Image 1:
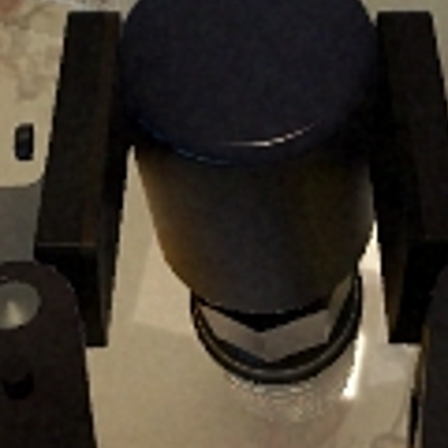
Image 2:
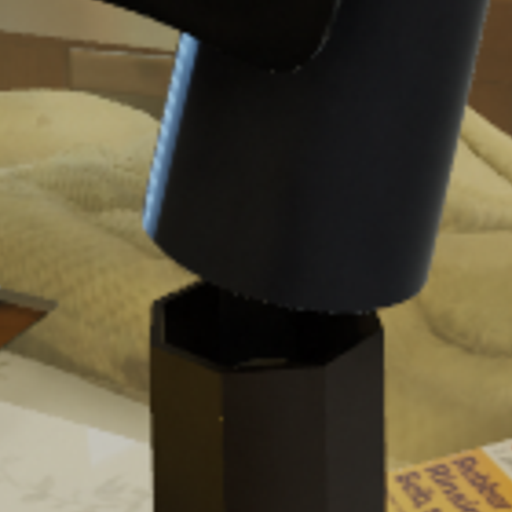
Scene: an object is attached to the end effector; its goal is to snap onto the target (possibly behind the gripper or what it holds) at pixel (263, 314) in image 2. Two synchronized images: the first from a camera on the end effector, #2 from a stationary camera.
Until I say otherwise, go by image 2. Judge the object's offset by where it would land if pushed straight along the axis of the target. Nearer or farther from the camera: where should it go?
farther
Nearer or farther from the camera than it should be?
nearer
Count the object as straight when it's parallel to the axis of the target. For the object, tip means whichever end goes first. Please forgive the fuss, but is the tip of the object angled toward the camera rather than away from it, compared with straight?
No
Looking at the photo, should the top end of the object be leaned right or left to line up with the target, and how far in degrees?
Left, 13°
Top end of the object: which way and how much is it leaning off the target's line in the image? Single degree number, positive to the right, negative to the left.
13°
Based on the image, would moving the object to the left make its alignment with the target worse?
No
